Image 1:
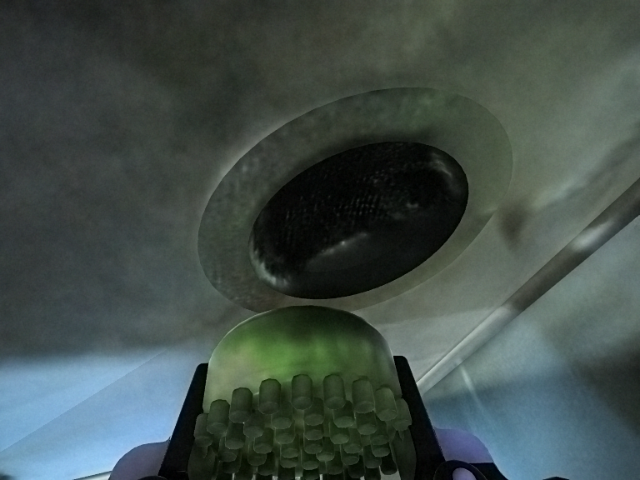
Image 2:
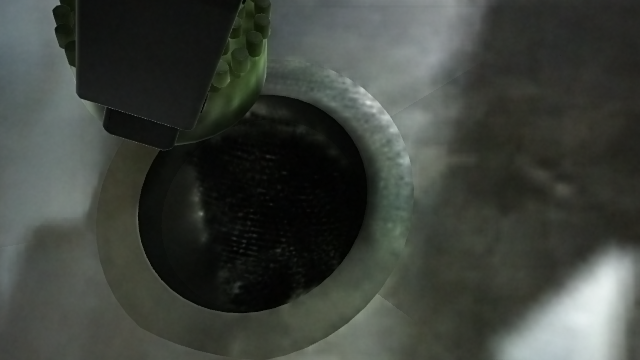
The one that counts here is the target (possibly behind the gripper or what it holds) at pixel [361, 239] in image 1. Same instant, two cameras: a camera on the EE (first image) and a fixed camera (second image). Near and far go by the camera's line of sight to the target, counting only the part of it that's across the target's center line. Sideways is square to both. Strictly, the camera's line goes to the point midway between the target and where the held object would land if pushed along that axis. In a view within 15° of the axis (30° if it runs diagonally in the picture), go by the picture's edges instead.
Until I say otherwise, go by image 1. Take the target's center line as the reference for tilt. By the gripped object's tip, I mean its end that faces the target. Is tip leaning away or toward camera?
away

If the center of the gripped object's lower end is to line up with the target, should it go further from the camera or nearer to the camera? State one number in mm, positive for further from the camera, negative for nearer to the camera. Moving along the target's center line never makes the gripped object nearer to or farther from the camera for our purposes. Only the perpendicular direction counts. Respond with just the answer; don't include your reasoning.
-16

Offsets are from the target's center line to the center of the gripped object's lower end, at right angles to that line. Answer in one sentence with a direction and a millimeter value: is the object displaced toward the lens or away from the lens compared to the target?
It is displaced 16 mm away from the lens.
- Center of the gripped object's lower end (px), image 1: (301, 359)
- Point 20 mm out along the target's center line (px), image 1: (381, 283)
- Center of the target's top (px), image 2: (249, 195)
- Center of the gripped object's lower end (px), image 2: (174, 77)
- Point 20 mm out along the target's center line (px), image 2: (233, 172)
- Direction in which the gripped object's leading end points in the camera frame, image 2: [-0.08, 0.55, 0.83]
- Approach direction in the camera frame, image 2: [0.17, 0.41, 0.90]
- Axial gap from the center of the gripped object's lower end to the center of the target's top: 31 mm
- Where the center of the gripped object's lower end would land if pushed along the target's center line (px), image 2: (203, 121)
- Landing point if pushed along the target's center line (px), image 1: (285, 287)

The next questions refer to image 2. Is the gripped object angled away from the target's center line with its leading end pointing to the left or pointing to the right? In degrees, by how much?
Left, 17.0°
